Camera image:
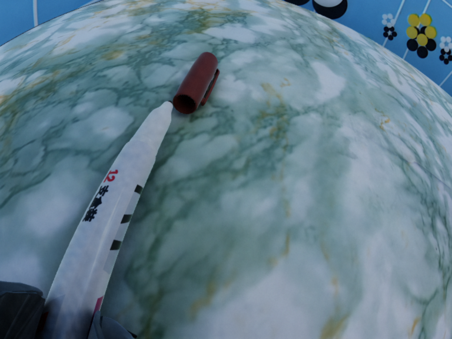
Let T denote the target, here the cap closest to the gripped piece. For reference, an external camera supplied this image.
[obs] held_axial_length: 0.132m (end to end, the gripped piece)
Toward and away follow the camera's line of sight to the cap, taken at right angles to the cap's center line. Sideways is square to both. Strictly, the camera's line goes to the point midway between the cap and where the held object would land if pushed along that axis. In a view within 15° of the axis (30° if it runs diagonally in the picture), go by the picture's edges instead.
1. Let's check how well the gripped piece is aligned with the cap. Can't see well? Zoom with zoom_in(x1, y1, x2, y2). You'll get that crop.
zoom_in(90, 40, 200, 150)
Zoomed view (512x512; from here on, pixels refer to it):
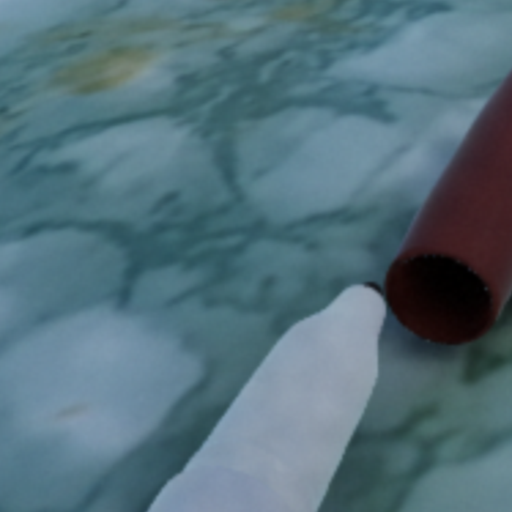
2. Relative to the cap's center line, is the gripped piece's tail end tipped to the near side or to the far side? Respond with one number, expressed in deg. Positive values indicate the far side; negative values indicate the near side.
-10
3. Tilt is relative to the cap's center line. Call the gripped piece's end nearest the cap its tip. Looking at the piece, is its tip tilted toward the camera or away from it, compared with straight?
away
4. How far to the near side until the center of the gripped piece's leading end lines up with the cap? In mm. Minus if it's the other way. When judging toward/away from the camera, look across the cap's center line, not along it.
0
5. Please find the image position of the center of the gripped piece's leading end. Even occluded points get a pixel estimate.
x=374, y=287
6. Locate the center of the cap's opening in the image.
x=439, y=299
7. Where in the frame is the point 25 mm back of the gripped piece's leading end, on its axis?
x=271, y=457
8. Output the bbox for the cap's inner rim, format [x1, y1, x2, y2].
[390, 255, 490, 341]
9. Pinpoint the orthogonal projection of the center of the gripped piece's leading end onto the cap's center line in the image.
x=428, y=320
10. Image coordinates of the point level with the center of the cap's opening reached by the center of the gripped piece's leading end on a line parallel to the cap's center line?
x=386, y=267
